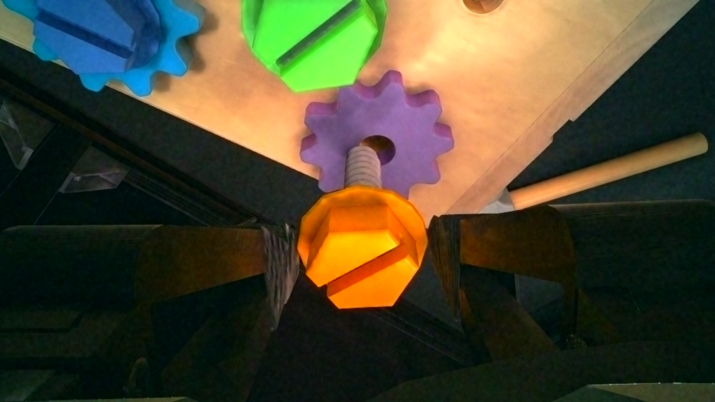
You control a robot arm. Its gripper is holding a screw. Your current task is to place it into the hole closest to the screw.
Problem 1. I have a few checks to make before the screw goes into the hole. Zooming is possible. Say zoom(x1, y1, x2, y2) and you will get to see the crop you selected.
zoom(290, 110, 440, 260)
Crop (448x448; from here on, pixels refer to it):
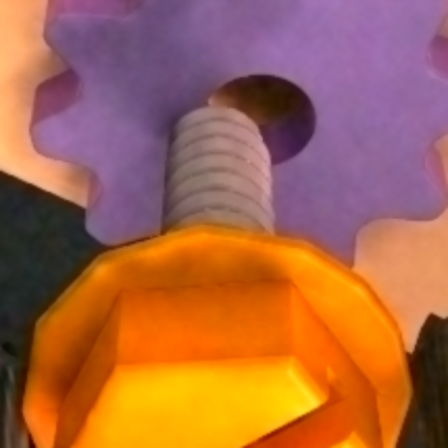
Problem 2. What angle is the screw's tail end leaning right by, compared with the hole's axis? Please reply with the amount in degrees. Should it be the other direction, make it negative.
-1
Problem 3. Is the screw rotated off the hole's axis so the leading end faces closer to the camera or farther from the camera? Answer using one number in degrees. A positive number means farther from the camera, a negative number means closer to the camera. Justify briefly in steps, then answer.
If it were straight, the screw would be seen about 37° from end-on
It's seen about 27° from end-on
Its tail end leans 37 - 27 = 10° closer to the camera, so its leading end points farther from the camera
Answer: 10
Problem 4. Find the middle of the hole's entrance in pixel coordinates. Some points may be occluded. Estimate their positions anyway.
[258, 122]
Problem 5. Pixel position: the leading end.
[215, 145]
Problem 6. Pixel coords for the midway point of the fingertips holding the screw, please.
[219, 372]
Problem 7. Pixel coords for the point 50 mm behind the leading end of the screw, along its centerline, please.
[211, 408]
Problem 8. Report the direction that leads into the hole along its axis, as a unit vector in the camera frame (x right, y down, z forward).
[0.00, -0.67, 0.75]
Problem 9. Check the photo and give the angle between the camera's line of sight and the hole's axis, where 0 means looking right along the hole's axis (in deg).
36°
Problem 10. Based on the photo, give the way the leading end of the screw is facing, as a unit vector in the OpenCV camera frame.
[0.01, -0.52, 0.85]
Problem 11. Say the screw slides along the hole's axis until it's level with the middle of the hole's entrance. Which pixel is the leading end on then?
[214, 123]
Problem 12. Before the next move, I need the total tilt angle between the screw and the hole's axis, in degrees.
10°
